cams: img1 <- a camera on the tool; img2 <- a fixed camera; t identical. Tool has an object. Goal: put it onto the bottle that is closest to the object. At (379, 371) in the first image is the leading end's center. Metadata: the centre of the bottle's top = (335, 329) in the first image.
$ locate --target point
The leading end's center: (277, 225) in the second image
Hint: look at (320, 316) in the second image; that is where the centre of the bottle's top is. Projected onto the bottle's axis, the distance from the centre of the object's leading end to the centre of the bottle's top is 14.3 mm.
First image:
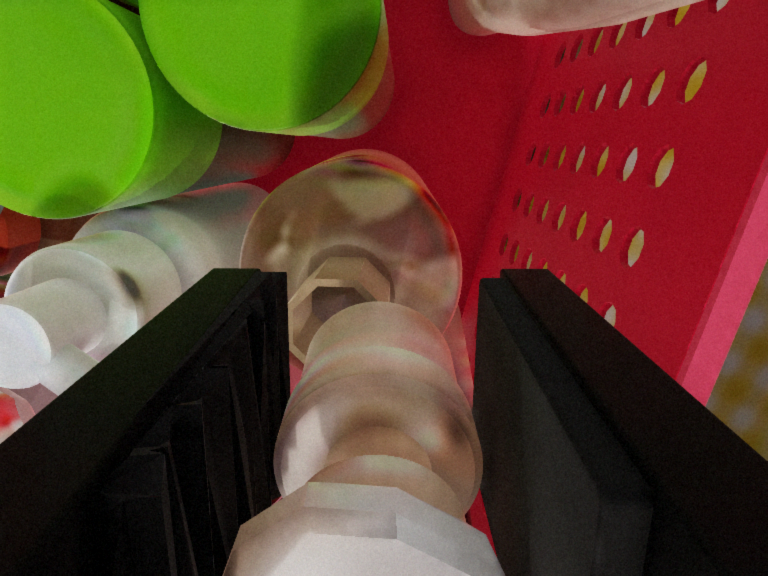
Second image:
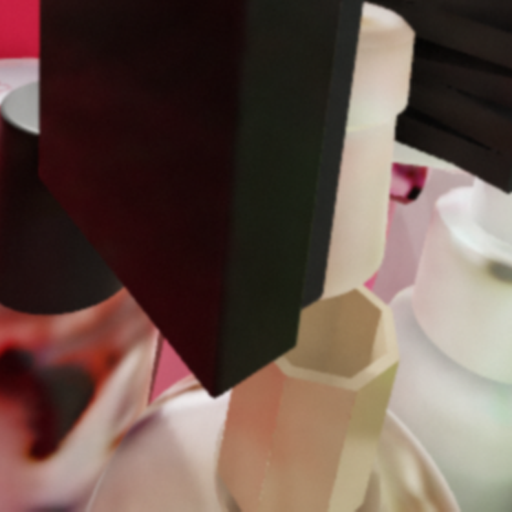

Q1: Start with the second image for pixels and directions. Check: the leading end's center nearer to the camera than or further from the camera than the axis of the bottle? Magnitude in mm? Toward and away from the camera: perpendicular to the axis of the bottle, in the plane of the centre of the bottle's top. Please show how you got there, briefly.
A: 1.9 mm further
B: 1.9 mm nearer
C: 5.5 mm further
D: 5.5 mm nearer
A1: The second image: leading end at (277, 225), bottle at (320, 316)
The first image: leading end at (379, 371), bottle at (335, 329)
Let g be the gap along the axis, d the offset away from the second image's camera, and s the offset to the right in the second image
s ≈ -7.0 mm
In the second image it looks 7.2 mm out along the axis: 0.76 g + 0.64 d + 0.04 s = 7.2
In the first image it looks 3.7 mm out along the axis: 0.33 g + 0.81 d - 0.48 s = 3.7
Solving: g = 14.4 mm, d = -5.5 mm
=> D
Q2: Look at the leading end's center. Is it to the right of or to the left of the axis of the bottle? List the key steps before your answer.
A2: Leading end at (277, 225), bottle at (320, 316)
Gap along the axis ≈ 14.3 mm
Pushed straight on, it lands at (256, 334)
Its miss has a component of 59.1 px to the left
Scale that way ≈ 8.4 px/mm
Offset = 59.1 / 8.4 = 7.0 mm
=> left
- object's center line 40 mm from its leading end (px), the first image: (365, 565)
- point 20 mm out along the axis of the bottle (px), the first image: (319, 371)
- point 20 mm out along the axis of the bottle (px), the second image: (352, 171)
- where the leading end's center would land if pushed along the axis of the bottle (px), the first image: (382, 341)
